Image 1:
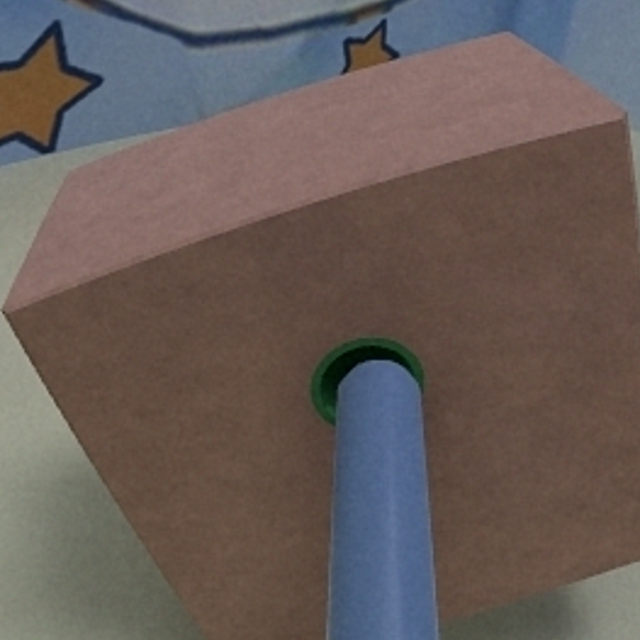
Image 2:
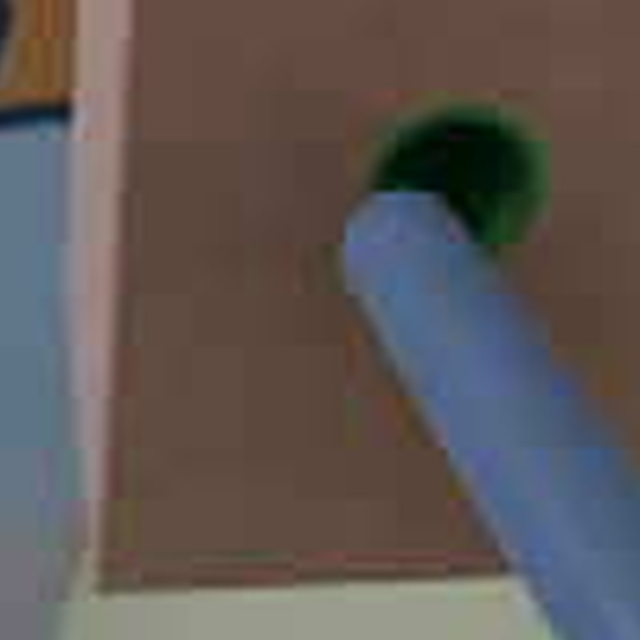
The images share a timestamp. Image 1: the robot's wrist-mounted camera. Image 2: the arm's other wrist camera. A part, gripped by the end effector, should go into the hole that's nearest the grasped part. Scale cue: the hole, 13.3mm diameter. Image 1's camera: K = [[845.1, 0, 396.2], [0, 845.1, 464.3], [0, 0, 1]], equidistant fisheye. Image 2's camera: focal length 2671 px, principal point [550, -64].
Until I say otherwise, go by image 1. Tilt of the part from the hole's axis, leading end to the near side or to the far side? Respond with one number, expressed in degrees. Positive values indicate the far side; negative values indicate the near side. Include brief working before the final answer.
If it were straight, the part would be seen about 35° from end-on
It's seen about 53° from end-on
Its back end leans 53 - 35 = 18° to the far side, so its leading end points to the near side
So: -18

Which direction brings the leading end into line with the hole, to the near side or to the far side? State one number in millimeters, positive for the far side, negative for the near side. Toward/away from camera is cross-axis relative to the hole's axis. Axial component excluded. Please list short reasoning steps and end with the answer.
Image 1: leading end at [378, 379], hole at [367, 386]
Image 2: leading end at [386, 224], hole at [455, 187]
Let g be the gap along the axis, d the offset away from image 1's camera, and s the offset to the right in image 1
s ≈ 1.6 mm
In image 1 it looks -0.6 mm out along the axis: 0.58 g + 0.82 d - 0.01 s = -0.6
In image 2 it looks -6.4 mm across the axis (right is positive): 0.89 d + 0.45 s = -6.4
Solving: g = 10.3 mm, d = -8.0 mm
So: 8.0

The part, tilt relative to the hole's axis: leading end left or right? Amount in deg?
11° right
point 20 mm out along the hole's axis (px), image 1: [391, 480]
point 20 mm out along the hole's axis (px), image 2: [500, 306]
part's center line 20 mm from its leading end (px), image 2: [493, 390]
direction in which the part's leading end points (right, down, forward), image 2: [-0.45, -0.56, 0.69]
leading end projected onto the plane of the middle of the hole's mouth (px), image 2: [367, 166]
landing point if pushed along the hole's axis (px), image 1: [367, 336]
